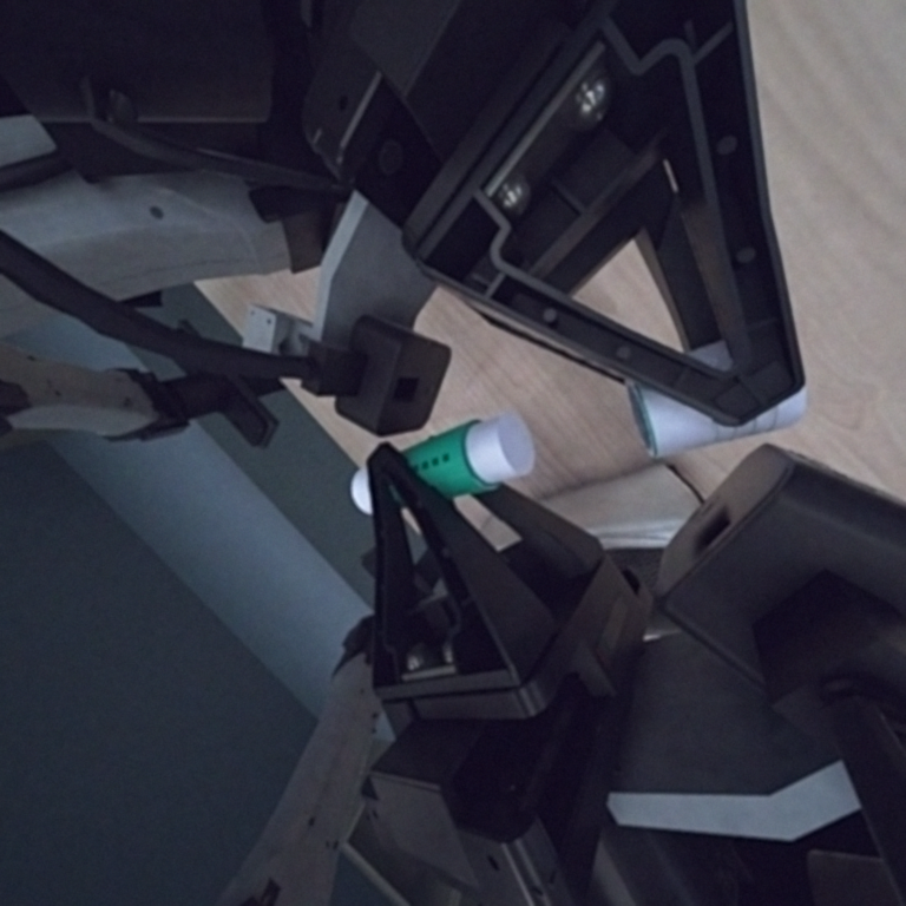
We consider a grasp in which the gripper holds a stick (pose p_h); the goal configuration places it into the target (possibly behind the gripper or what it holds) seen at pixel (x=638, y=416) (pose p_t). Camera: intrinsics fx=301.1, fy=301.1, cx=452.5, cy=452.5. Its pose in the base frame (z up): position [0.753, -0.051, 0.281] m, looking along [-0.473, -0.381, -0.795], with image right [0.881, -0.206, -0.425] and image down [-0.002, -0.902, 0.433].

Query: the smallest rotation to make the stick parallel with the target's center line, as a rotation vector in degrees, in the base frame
[-4, 13, -6]

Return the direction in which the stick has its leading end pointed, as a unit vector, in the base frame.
[0.94, 0.33, 0.10]

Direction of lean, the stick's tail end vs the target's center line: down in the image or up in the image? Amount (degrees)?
Down, 1 deg

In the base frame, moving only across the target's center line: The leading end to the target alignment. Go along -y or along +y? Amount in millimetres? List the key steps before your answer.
Move down in the image ≈ 2.7 mm, along [0.27, -0.91, 0.33]
Move farther from the camera ≈ 9.5 mm, along [-0.05, -0.35, -0.93]
y: 2.7 × -0.91 + 9.5 × -0.35 = -5.8 mm
Answer: -y, 5.8 mm

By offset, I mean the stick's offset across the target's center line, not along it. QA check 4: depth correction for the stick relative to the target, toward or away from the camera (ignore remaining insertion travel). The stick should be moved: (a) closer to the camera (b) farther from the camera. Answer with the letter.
b

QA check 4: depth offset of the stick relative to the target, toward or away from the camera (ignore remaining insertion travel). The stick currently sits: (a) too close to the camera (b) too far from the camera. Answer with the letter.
a

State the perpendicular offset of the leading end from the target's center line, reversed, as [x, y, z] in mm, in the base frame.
[0.3, -5.8, -8.0]

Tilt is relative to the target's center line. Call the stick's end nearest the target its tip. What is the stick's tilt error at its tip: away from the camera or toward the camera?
The tip is off by 15° toward the camera.

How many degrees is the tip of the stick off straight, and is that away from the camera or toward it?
15°, toward the camera

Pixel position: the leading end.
(517, 442)

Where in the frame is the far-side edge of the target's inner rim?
(634, 417)

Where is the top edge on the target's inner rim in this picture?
(627, 380)

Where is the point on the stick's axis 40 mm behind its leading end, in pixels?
(429, 471)

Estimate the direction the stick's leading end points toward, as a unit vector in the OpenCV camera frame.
[0.72, -0.26, -0.65]

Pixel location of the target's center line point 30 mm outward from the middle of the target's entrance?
(535, 446)

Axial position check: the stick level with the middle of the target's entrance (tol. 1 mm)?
No

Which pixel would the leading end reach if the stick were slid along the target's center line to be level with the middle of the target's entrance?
(640, 405)
